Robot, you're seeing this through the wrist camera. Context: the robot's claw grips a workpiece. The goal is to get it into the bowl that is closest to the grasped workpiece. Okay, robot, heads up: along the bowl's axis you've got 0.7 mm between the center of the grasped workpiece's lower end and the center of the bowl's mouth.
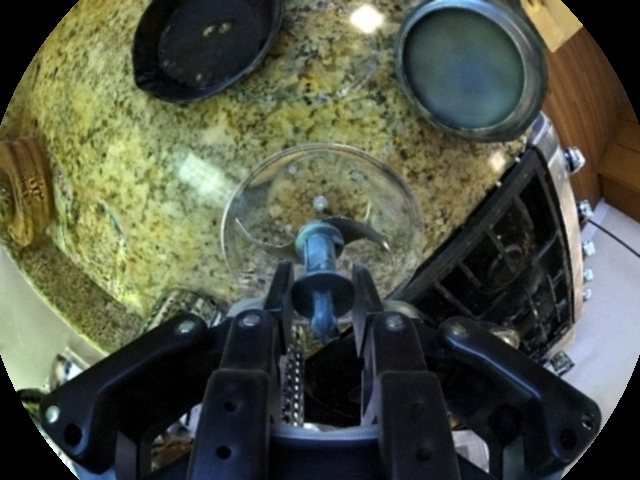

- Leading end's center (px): x=319, y=238

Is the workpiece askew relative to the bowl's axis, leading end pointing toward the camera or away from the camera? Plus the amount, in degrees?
0 degrees

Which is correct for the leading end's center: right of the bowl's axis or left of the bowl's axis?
Left

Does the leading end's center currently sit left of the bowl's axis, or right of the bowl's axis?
Left

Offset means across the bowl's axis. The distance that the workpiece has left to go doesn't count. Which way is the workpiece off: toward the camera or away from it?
Toward the camera, 10.9 mm.

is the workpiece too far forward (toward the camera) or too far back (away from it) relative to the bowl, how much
too far forward, 10.9 mm

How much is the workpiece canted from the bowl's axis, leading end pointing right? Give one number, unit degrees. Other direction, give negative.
+1
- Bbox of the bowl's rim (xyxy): [224, 148, 419, 321]
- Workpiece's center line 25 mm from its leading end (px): x=319, y=260
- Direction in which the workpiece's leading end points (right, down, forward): [0.00, -0.47, 0.88]
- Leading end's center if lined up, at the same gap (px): x=323, y=253
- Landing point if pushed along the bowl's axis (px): x=319, y=237
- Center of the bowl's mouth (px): x=323, y=252
